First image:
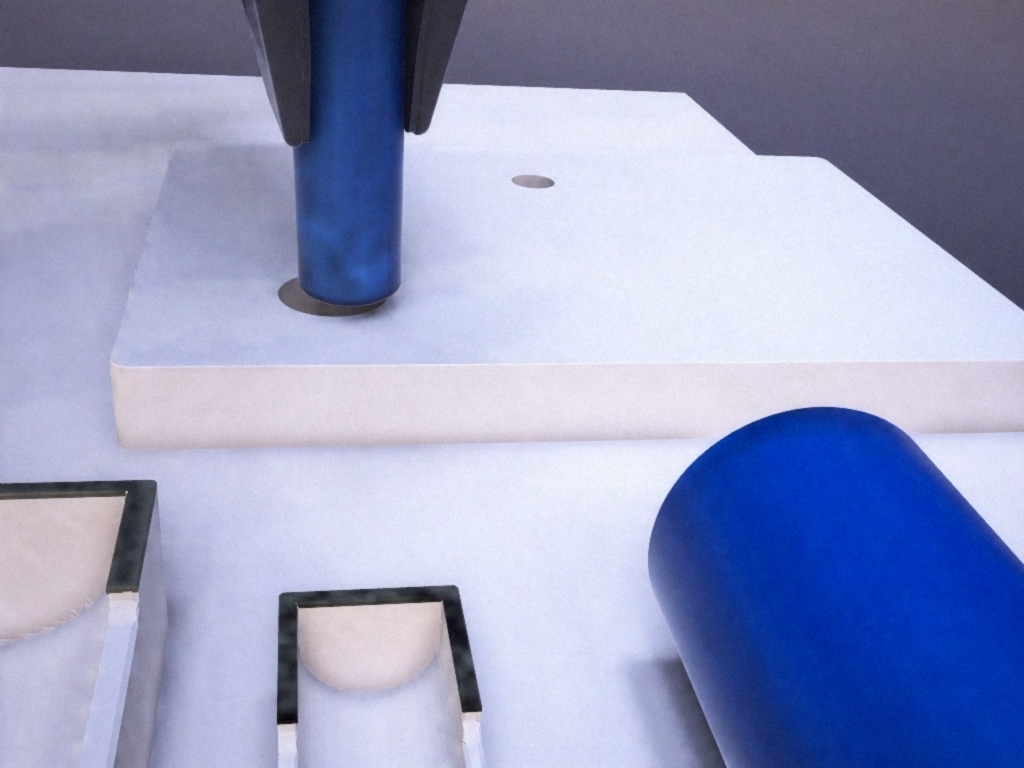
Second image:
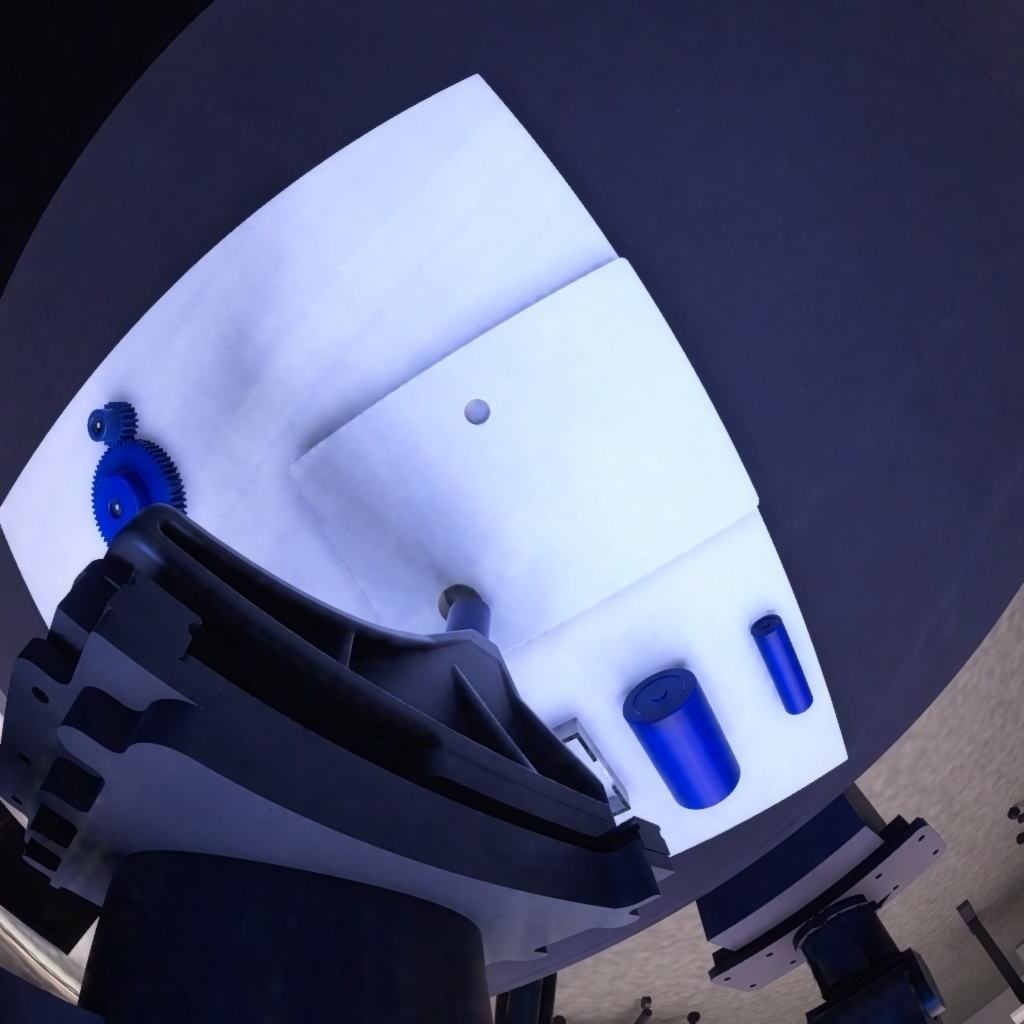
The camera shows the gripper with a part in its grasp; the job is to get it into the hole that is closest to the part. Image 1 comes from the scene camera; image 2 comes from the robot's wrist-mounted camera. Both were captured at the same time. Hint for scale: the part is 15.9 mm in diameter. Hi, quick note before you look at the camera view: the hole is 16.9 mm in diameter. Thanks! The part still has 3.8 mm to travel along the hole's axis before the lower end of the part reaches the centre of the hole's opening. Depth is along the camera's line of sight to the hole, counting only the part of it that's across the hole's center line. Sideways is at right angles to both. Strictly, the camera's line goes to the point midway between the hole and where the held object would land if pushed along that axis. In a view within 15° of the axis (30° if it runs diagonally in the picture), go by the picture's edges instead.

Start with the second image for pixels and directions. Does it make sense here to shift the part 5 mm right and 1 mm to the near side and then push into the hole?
Not yet. That move goes the wrong way. Tilt the part's rear end 5 degrees left and 6 degrees to the near side, pivoting on its leading end. Shift the part 5 mm left and 1 mm to the near side. Then push it straight in.
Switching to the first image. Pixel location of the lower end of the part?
(350, 281)
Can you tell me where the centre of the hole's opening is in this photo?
(332, 292)
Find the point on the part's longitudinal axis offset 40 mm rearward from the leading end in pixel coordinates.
(347, 27)
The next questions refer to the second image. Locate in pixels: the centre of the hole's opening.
(460, 605)
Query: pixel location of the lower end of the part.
(470, 615)
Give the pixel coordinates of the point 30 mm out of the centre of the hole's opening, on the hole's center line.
(446, 638)
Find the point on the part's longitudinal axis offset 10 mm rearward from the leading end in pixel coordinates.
(468, 628)
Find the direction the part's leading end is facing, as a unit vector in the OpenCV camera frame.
[0.00, -0.30, 0.95]
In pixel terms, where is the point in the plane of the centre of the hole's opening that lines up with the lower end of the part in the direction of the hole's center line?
(471, 611)
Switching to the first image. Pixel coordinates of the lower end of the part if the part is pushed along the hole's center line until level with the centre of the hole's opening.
(349, 303)
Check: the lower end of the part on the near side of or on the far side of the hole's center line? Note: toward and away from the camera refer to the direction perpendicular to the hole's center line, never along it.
Near side
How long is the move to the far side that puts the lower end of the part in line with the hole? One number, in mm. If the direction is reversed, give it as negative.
+4
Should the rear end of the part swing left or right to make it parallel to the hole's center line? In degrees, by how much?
Right, 1 degree
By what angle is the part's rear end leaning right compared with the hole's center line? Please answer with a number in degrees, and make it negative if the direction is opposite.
-1
